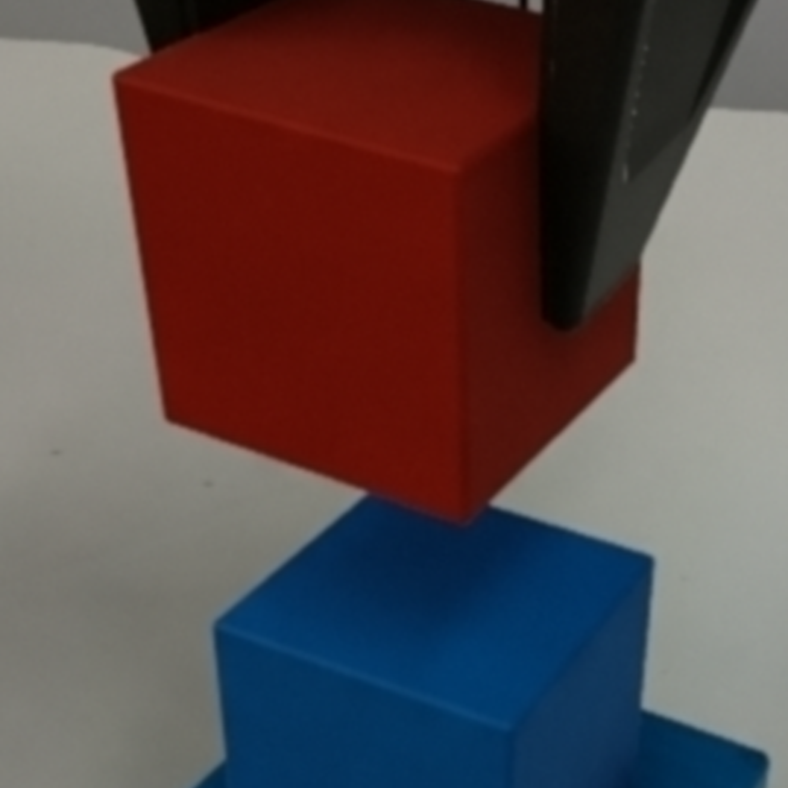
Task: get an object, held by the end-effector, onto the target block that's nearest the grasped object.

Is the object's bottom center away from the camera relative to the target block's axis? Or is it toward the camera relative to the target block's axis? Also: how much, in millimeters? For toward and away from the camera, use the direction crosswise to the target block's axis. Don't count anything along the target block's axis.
Away, 1.9 mm
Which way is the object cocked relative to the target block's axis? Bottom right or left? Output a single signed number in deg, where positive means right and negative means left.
1
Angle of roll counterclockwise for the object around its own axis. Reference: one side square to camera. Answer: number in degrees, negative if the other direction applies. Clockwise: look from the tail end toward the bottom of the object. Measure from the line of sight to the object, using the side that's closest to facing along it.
-34
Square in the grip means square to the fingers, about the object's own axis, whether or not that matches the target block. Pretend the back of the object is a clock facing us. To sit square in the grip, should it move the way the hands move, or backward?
It should move backward, 2°.
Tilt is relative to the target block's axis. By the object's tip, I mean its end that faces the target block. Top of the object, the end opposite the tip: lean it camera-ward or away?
Away
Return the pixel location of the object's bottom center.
[410, 391]
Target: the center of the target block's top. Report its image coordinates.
[444, 584]
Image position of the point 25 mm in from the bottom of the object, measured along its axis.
[398, 103]
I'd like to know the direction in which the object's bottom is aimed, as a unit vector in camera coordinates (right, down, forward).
[-0.07, 0.78, 0.62]
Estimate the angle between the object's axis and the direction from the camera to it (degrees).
59°
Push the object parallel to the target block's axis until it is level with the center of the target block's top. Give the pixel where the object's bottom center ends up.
[413, 573]
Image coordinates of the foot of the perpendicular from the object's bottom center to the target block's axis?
[444, 402]
